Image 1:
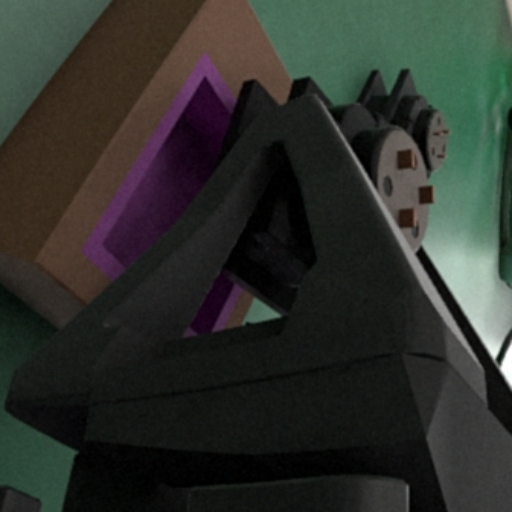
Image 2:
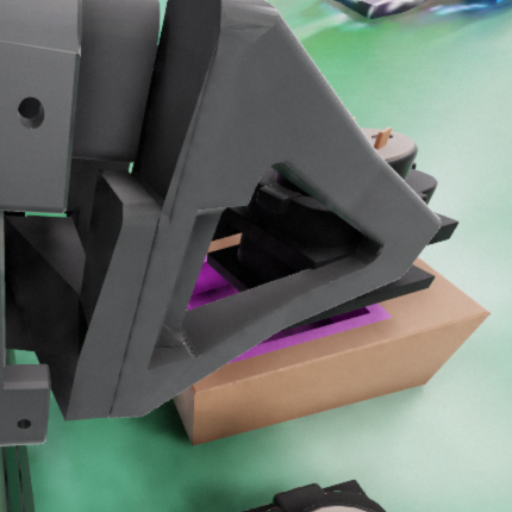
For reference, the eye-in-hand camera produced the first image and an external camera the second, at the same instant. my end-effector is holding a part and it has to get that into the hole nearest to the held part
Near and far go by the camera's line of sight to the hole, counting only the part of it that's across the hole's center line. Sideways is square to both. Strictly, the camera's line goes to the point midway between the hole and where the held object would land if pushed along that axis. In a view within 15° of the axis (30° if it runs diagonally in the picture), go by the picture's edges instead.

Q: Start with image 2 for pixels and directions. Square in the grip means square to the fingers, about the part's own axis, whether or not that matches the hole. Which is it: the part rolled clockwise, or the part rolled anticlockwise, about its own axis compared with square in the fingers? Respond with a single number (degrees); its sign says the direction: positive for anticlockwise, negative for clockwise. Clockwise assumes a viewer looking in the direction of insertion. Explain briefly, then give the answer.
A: Across its leading end, its midline runs from [264, 246] to [357, 309]
Square in the fingers, that would run from [270, 245] to [349, 311]
So it's rolled about 6° anticlockwise
Answer: 6

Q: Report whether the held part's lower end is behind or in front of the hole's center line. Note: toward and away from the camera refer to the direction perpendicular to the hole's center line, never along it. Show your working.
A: Image 2: leading end at [304, 274], hole at [259, 290]
Image 1: leading end at [267, 205], hole at [204, 213]
Let g be the gap along the axis, d the offset away from image 2's camera, and s the offset to the right in image 2
s ≈ 11.7 mm
In image 2 it looks 6.0 mm out along the axis: 0.74 g + 0.68 d - 0.04 s = 6.0
In image 1 it looks 14.3 mm out along the axis: 0.78 g - 0.25 d + 0.57 s = 14.3
Solving: g = 9.5 mm, d = -0.8 mm
Answer: in front

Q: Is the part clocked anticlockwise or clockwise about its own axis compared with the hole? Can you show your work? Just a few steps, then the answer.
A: Across its leading end, its midline runs from [264, 246] to [357, 309]
Matched to the hole, that would run from [270, 245] to [349, 311]
So it's rolled about 6° anticlockwise
Answer: anticlockwise

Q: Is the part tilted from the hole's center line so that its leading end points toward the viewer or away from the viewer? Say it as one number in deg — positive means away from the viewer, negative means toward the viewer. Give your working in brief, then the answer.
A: Leading end at [304, 274]
10 mm back along its center line: [314, 243]
If it were straight, that would be at [313, 246]
The difference has a component of 3.7 px away from the viewer
At about 2.23 px/mm, that's 3.7 / 2.23 = 1.7 mm
Its back end leans asin(1.7 / 10) = 10° that way, so its leading end points toward the viewer
Answer: -10

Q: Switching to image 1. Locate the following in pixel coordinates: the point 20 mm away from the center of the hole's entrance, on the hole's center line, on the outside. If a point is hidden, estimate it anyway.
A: [277, 223]

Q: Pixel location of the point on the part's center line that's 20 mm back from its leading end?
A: [340, 198]

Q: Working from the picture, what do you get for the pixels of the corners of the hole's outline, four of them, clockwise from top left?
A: [204, 74], [280, 189], [206, 342], [101, 245]

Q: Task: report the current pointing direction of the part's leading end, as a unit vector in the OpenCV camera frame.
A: [-0.80, 0.16, 0.57]

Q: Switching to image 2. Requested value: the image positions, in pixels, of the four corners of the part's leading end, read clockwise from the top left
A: [205, 262], [321, 230], [429, 288], [282, 331]

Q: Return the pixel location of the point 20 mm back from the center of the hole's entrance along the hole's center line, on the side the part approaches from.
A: [270, 240]

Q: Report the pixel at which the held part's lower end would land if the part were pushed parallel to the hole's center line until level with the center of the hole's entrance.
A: [297, 296]

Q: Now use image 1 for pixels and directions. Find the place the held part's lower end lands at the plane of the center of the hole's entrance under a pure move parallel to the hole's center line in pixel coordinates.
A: [235, 201]
